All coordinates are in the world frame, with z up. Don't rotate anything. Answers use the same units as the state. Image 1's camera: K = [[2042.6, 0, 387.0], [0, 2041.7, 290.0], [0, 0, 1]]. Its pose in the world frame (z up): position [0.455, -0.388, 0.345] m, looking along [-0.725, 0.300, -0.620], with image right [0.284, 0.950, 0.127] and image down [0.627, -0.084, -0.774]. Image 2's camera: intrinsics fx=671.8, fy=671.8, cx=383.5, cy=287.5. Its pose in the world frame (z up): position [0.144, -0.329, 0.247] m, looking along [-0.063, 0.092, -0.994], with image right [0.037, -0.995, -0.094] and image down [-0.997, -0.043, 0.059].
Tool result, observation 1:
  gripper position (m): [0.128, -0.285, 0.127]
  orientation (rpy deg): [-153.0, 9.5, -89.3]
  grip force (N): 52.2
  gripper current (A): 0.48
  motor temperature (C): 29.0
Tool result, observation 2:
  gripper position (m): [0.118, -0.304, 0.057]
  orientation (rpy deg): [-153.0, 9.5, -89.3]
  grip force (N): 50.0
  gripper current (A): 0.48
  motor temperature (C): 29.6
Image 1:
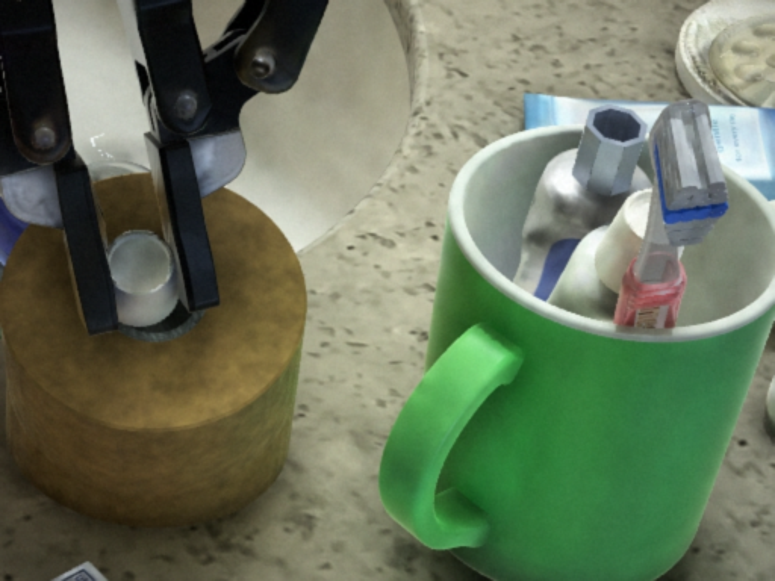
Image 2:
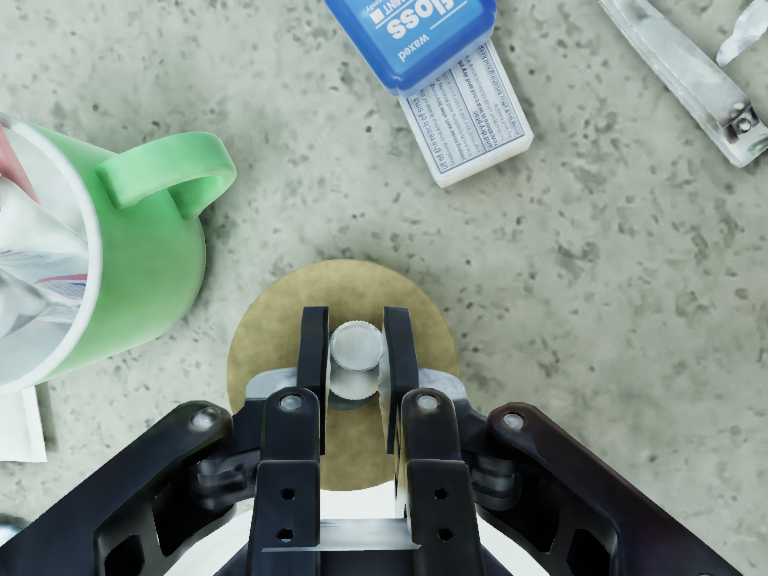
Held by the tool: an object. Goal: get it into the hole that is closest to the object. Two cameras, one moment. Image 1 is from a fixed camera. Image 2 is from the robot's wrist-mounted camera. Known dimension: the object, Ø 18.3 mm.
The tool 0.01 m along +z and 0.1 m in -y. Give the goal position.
[0.118, -0.404, 0.067]
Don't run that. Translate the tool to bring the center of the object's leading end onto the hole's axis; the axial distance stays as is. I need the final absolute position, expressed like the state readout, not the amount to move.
[0.118, -0.301, 0.057]
